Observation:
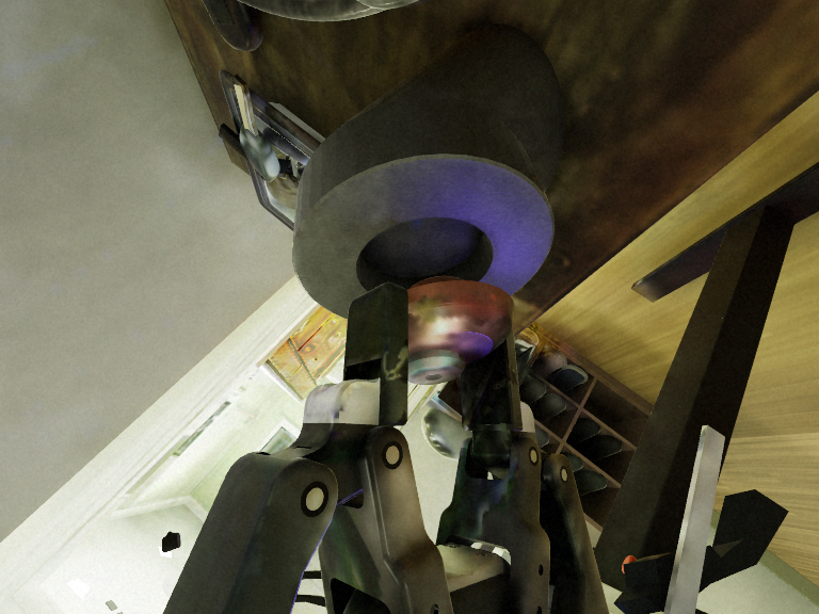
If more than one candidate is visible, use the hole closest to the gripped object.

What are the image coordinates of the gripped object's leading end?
(438, 294)

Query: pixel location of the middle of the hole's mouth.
(424, 267)

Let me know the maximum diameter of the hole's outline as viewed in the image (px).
139

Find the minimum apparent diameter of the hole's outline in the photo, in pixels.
85

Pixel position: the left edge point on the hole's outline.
(358, 280)

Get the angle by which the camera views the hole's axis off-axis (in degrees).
52.6

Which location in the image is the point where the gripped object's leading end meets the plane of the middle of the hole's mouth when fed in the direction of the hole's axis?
(432, 262)

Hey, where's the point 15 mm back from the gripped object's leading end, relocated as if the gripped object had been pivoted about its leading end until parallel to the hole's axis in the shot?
(444, 331)

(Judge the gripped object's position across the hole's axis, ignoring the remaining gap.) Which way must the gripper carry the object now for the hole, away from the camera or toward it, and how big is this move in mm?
Away from the camera, 2.8 mm.

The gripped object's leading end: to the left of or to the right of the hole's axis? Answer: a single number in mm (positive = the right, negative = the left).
3.0

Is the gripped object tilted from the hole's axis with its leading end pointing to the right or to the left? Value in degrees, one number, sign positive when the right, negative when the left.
1.3
